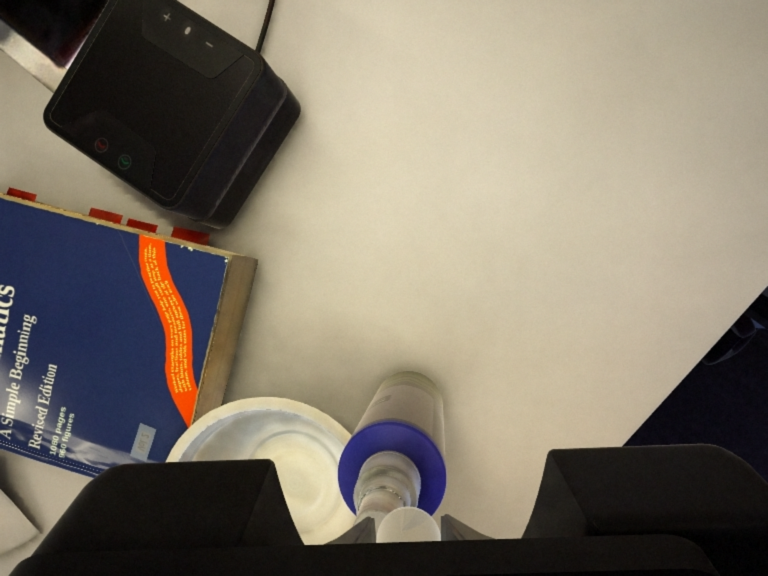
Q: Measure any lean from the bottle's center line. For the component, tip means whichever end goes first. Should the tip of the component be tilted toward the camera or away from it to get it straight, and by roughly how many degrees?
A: Toward the camera, 8°
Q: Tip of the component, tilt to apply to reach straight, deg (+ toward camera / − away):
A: 8°
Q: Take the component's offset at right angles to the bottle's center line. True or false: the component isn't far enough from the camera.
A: True
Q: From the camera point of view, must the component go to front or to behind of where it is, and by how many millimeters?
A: To behind, 3 mm
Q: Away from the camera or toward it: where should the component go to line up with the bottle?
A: Away from it
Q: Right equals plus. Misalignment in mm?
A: 11 mm
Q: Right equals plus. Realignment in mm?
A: -11 mm
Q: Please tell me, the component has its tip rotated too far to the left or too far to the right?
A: Too far to the left.
